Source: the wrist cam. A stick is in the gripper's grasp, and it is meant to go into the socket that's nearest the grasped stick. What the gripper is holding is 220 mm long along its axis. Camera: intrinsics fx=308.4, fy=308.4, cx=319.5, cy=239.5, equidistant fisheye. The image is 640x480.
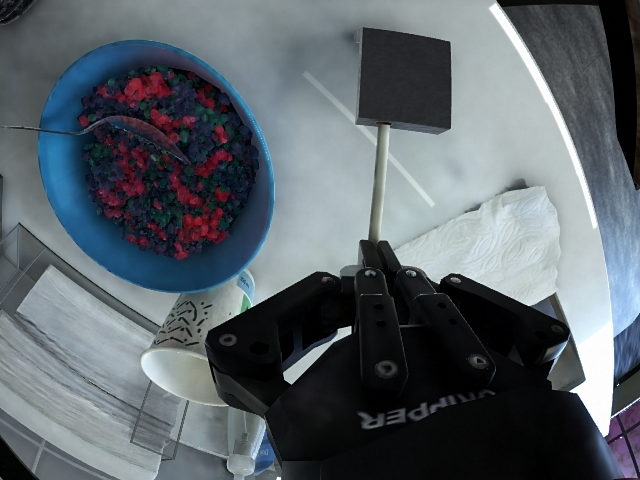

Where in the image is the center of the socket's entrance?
(383, 123)
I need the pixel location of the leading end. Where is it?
(383, 123)
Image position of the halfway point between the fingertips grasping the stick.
(370, 255)
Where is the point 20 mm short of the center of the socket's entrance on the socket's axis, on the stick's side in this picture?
(381, 163)
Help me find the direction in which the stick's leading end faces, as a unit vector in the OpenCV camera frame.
[0.03, -0.92, -0.40]
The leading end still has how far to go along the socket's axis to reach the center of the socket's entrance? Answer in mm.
0.6 mm
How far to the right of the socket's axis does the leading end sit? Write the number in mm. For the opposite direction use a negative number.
+0.2
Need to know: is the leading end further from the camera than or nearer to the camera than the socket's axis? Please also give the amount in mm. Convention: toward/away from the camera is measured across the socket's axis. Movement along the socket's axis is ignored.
Unclear from this view: probably between 10.0 mm nearer and 0.0 mm. I'd look again from closer, or from another side.
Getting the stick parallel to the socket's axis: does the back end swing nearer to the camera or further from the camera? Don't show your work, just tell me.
Nearer
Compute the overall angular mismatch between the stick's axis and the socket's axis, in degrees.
14 degrees
